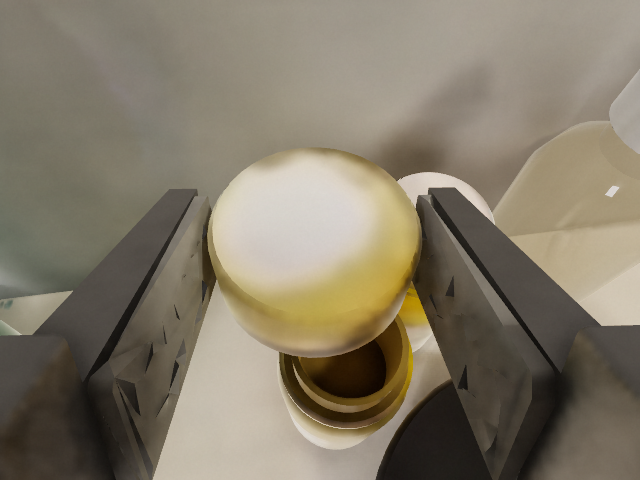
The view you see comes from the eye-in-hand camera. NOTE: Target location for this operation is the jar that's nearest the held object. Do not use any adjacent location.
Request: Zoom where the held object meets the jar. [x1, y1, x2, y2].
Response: [170, 80, 500, 410]
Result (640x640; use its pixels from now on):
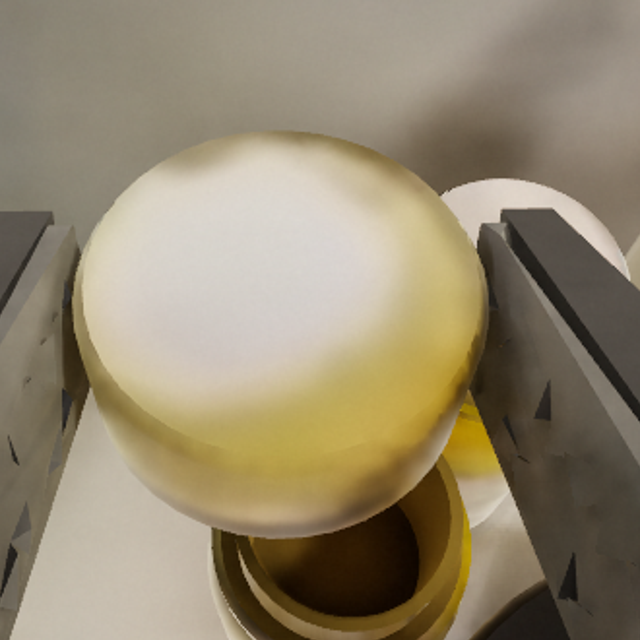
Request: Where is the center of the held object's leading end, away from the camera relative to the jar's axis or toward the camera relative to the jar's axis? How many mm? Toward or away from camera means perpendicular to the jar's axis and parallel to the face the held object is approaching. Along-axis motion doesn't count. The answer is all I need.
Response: away, 4 mm
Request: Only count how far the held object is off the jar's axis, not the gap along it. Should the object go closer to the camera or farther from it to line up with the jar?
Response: Closer
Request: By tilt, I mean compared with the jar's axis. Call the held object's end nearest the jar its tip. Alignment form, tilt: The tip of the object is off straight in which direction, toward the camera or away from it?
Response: The tip is off straight by 3.7° toward the camera.
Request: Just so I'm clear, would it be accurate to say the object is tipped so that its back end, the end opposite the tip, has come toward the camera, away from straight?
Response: No
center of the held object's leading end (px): [279, 366]
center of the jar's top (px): [348, 508]
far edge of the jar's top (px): [358, 401]
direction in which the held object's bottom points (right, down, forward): [-0.03, 0.55, 0.84]
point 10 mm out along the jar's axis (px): [355, 481]
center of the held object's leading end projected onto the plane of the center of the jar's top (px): [279, 462]
